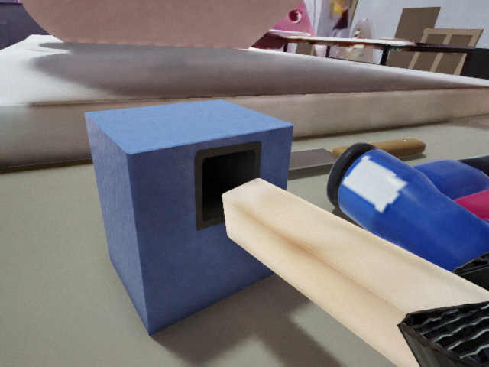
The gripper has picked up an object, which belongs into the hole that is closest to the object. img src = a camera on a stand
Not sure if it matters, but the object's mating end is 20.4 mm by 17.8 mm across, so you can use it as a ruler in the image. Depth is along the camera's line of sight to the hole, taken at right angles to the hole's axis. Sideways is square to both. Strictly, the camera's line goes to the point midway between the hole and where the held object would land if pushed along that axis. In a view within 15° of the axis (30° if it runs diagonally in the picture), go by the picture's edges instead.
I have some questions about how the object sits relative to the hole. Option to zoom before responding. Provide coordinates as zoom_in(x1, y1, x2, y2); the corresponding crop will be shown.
zoom_in(160, 97, 430, 367)
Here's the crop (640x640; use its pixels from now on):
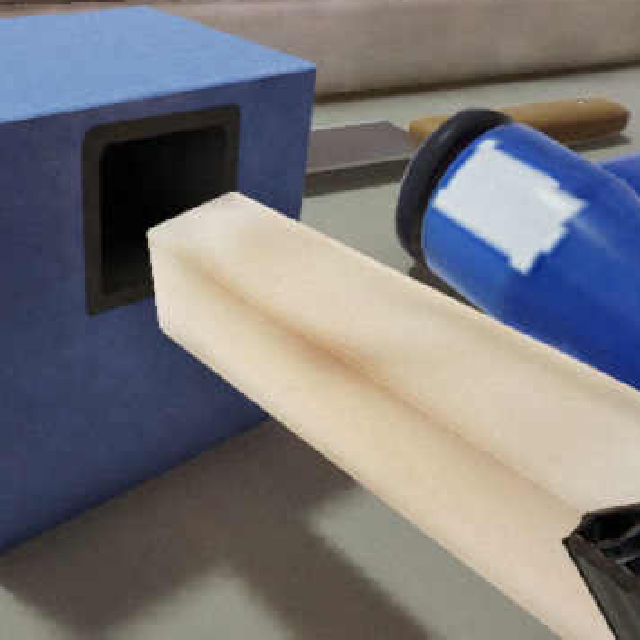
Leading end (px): (195, 257)
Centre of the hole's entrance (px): (164, 208)
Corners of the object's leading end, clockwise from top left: (143, 228), (233, 184), (239, 283), (157, 330)
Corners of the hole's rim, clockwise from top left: (99, 146), (227, 119), (218, 259), (101, 298)
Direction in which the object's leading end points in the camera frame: [-0.63, -0.37, 0.68]
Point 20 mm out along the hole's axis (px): (243, 262)
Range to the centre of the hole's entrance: 12.0 cm
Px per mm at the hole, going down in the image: 6.3
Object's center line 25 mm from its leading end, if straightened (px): (302, 336)
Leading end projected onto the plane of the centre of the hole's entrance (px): (173, 241)
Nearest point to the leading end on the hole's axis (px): (187, 224)
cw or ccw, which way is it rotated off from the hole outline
ccw
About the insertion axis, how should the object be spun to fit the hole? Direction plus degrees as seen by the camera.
CW 9°
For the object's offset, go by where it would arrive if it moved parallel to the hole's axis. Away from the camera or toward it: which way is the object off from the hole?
away
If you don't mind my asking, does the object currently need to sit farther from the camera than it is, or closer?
closer
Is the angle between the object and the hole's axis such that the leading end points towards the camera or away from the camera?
Towards
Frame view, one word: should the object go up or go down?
up
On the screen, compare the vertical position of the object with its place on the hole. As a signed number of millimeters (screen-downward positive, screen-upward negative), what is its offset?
+3.6 mm
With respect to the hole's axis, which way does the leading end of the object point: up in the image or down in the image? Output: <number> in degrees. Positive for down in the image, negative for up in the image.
2
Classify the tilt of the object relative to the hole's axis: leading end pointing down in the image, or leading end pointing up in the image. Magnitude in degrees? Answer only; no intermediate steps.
2° down
